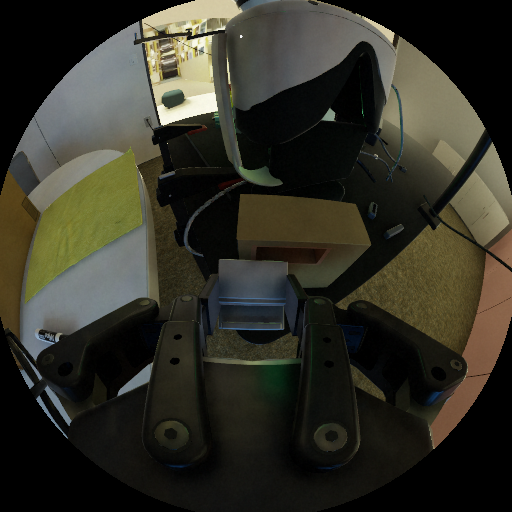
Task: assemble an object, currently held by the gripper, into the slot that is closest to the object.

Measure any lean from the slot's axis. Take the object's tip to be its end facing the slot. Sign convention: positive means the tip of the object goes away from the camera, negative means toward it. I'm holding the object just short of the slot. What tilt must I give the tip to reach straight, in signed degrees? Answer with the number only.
7
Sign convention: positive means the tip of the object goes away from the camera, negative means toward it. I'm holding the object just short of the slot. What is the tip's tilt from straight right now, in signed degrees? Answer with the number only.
-7
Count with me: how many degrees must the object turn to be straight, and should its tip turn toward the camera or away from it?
7 degrees, away from the camera.
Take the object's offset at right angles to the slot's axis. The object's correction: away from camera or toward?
Toward the camera.
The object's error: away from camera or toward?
Away from the camera.
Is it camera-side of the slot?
No.
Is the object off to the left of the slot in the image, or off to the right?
It's off to the left.
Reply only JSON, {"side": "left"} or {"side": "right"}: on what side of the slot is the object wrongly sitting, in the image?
{"side": "left"}
